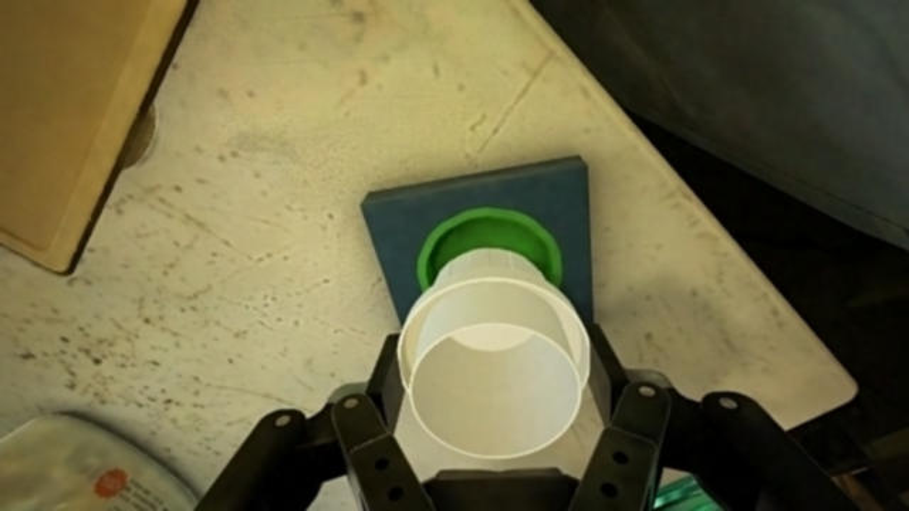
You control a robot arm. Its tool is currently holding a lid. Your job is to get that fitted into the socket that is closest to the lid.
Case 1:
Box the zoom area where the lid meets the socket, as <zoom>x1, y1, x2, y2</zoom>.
<zoom>310, 150, 660, 500</zoom>
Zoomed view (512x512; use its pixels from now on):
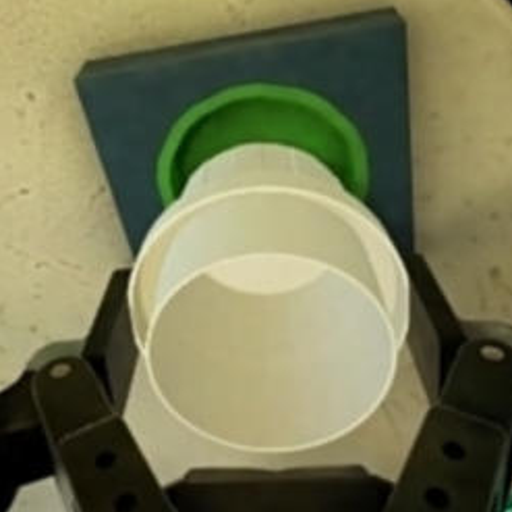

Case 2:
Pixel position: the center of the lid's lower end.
[262, 222]

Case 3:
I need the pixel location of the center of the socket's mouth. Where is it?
[261, 182]

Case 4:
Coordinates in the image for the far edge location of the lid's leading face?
[265, 294]

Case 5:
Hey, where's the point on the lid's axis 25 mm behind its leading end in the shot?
[264, 264]

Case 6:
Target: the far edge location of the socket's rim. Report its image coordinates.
[264, 255]

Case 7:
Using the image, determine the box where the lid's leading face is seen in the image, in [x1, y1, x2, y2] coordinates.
[176, 141, 348, 293]

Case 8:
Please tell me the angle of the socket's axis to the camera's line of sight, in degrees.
32.3

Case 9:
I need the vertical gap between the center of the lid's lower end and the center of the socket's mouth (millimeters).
4.9

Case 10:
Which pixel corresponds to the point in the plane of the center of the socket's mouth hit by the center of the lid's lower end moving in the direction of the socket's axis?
[262, 213]

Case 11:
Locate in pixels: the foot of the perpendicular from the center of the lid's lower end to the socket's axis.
[262, 190]

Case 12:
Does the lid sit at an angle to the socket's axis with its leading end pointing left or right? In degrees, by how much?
0.3 deg left

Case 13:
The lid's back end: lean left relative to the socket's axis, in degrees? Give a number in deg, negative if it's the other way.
-0.3

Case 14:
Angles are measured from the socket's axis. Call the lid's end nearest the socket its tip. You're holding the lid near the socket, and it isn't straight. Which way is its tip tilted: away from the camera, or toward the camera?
away

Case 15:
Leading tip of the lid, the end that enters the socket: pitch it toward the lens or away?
Toward the lens

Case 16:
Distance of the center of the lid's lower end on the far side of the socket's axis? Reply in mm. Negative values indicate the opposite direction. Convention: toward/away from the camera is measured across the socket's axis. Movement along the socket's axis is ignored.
12.7

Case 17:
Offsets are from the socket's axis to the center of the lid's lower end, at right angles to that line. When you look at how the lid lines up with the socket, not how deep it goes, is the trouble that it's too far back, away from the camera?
Yes

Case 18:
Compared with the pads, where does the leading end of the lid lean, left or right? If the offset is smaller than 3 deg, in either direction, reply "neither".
neither

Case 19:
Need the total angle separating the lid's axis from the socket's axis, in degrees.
6.9
